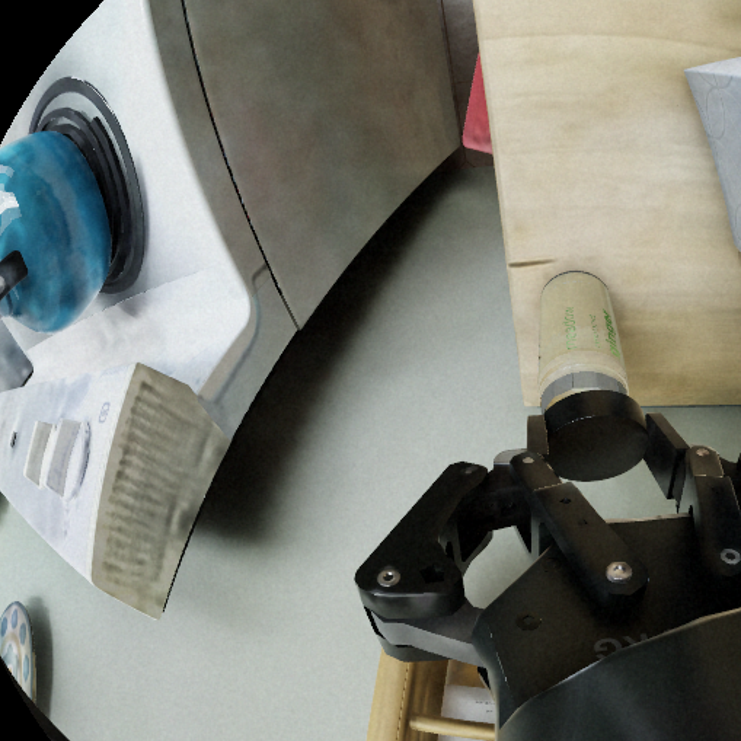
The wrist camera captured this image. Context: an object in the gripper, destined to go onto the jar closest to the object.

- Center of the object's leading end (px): (591, 427)
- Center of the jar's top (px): (585, 416)
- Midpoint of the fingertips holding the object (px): (593, 432)
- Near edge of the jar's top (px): (582, 385)
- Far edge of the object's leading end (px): (593, 458)
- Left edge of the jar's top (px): (540, 419)
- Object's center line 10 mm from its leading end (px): (594, 445)
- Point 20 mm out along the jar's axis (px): (587, 451)
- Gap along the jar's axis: 10 mm
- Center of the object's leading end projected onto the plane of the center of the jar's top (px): (590, 411)

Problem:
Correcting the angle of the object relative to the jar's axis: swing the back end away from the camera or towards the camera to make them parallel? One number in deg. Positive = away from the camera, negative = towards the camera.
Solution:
1

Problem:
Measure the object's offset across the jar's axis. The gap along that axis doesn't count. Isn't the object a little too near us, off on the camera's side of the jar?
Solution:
Yes

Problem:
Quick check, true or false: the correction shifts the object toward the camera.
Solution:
False

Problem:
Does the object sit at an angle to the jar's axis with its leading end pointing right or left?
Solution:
Left

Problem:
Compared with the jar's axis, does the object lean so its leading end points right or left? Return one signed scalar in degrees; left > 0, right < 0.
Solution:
4
